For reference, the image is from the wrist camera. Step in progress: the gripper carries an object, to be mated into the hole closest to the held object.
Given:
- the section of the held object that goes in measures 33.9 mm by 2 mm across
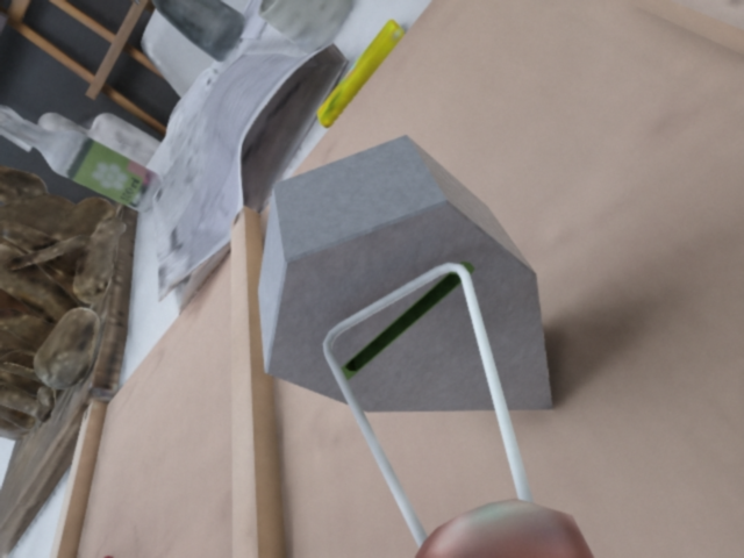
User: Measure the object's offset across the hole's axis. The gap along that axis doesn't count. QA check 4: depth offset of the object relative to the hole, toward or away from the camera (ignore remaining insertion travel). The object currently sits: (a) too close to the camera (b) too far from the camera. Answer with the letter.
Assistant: a
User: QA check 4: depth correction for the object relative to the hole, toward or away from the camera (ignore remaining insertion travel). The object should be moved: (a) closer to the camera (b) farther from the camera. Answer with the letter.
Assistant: b
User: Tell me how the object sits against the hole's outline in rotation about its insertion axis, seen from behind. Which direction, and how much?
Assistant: Clockwise, 16.7 degrees
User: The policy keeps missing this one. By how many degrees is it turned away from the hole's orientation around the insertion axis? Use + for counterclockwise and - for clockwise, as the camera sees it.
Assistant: -16.7°
